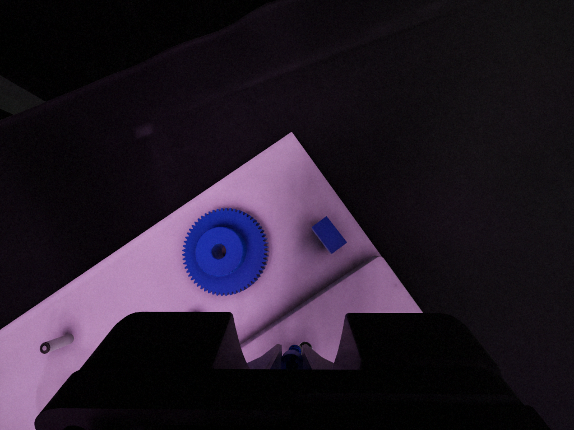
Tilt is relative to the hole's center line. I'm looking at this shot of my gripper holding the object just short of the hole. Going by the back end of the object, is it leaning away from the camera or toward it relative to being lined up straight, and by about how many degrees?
Toward the camera, 5°

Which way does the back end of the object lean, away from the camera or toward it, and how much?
Toward the camera, 5 degrees.

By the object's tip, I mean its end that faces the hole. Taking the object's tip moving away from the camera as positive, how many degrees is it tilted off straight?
5°

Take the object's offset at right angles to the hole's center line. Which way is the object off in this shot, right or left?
It's off to the left.

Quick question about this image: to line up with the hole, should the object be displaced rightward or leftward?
It should be displaced rightward.
